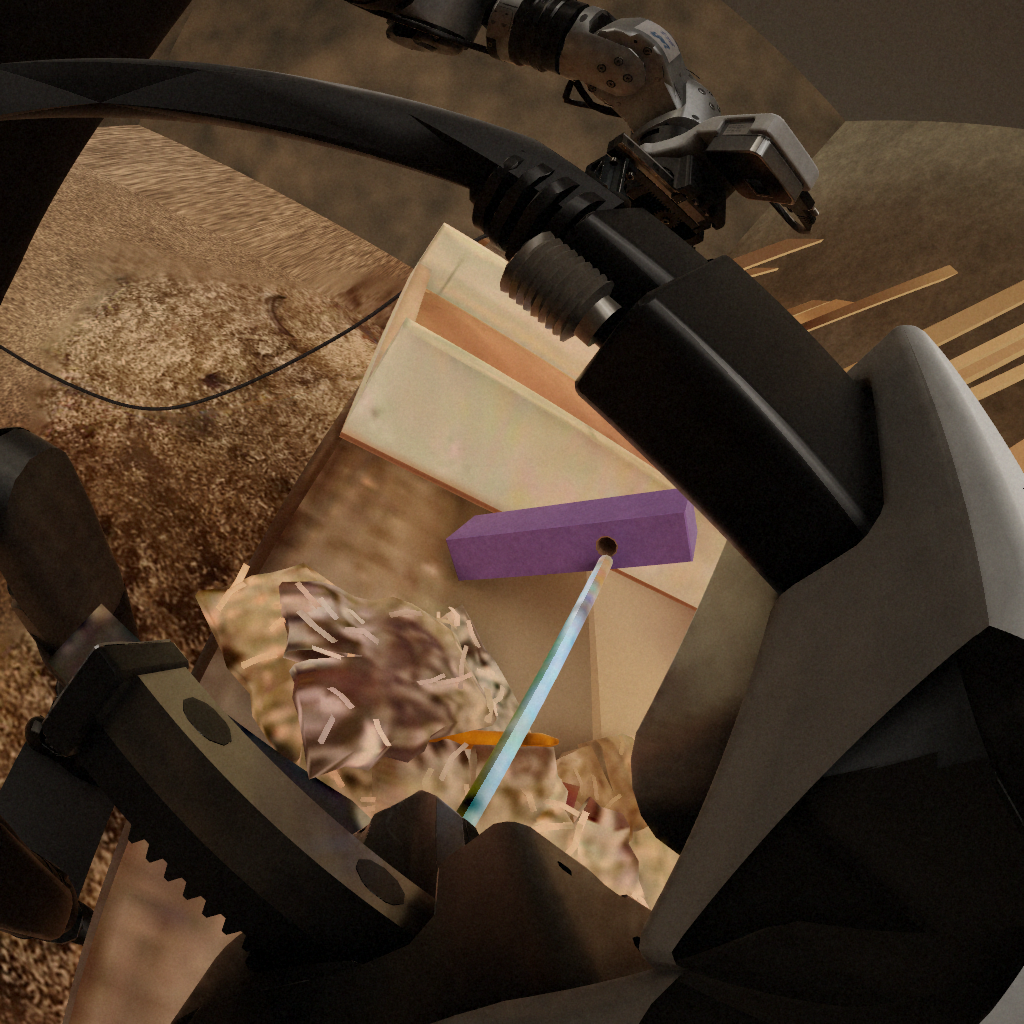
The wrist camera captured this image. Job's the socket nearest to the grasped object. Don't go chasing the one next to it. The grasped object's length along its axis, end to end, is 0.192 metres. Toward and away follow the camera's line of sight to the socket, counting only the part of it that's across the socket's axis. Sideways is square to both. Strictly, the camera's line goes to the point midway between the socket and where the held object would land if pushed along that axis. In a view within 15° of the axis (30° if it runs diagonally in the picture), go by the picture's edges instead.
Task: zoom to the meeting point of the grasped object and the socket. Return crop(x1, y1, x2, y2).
crop(550, 520, 650, 620)
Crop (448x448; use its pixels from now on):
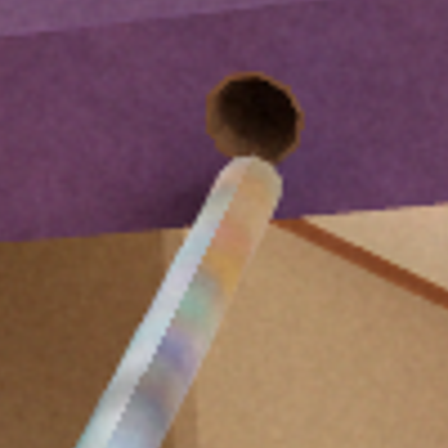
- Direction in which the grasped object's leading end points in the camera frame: [0.36, -0.32, 0.88]
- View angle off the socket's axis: 27°
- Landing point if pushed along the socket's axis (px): [258, 170]
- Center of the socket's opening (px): [253, 119]
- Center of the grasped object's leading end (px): [254, 178]
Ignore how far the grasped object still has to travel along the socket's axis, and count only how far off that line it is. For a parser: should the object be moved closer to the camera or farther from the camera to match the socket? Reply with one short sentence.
It should be moved closer to the camera.
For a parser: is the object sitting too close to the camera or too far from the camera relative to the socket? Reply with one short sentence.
It is too far from the camera.
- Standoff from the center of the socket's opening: 2 mm
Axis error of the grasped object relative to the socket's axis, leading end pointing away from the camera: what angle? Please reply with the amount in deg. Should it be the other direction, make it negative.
+2
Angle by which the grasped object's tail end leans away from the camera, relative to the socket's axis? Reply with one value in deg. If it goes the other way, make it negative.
-2
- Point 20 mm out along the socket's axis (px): [207, 204]
